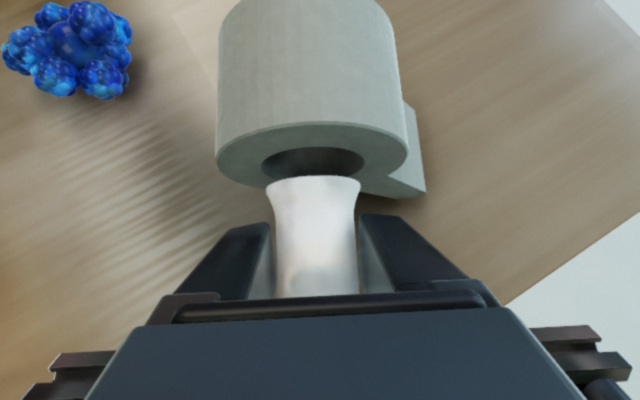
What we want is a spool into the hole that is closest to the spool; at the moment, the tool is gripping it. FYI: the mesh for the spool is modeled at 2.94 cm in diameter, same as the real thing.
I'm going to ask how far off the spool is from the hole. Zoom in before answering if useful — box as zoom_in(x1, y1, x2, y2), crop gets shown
zoom_in(190, 90, 440, 340)
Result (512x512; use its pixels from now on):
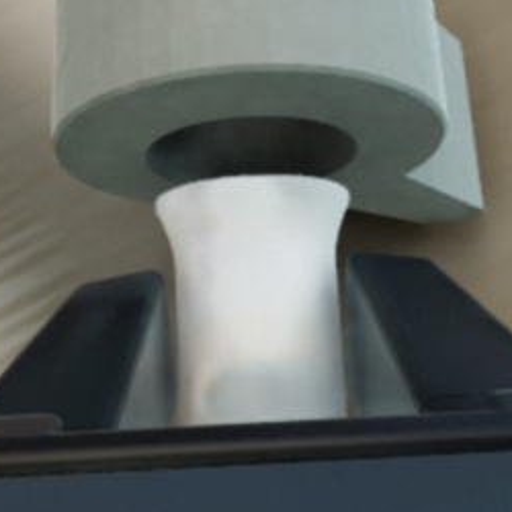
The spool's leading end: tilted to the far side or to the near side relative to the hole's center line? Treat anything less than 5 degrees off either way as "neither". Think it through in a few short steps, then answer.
If it were straight, the spool would be seen about 74° from end-on
It's seen about 77° from end-on
Its rear end leans 77 - 74 = 3° to the far side, so its leading end points to the near side
So: neither
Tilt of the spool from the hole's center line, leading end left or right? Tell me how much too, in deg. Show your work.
Leading end at (252, 198)
30 mm back along its center line: (262, 400)
If it were straight, that would be at (262, 400)
The difference has a component of 0.0 px left
At about 6.94 px/mm, that's 0.0 / 6.94 = 0.0 mm
Its rear end leans asin(0.0 / 30) = 0° that way
So: 0 degrees
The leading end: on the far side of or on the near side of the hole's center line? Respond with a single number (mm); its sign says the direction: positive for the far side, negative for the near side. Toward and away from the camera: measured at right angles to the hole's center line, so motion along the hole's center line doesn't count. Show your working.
Leading end at (252, 198), hole at (251, 158)
Gap along the axis ≈ 5.9 mm
Pushed straight in, it lands at (250, 162)
Its miss has a component of 3.9 px to the far side
Scale that way ≈ 2.18 px/mm
Offset = 3.9 / 2.18 = 1.8 mm
So: 1.8
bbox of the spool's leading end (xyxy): [155, 173, 348, 217]
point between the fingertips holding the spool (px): (260, 349)
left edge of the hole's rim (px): (145, 163)
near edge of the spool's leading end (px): (250, 174)
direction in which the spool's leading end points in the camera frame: [-0.05, -0.98, 0.18]
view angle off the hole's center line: 70 degrees
